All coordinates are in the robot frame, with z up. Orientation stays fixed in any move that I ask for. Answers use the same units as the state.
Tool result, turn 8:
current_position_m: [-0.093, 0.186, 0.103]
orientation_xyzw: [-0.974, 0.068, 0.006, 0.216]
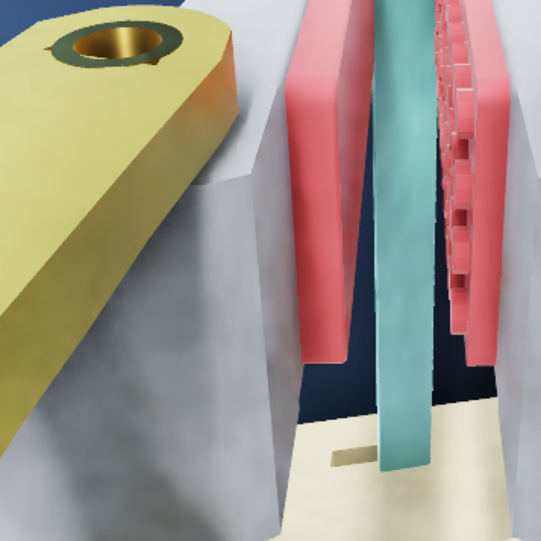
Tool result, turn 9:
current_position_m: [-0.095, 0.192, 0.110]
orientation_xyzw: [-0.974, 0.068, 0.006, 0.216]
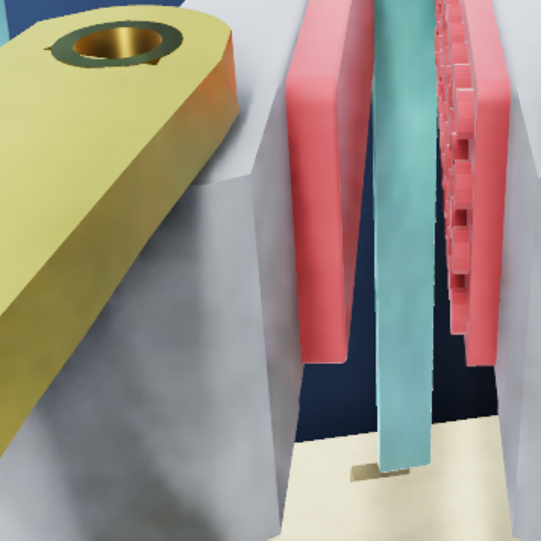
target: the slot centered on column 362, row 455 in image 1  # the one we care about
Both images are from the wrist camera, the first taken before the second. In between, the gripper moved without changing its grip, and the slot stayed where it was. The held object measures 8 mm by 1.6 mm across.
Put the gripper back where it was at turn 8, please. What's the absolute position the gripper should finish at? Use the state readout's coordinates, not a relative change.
[-0.093, 0.186, 0.103]
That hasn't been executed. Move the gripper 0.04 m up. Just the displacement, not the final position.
[0.000, 0.000, 0.040]
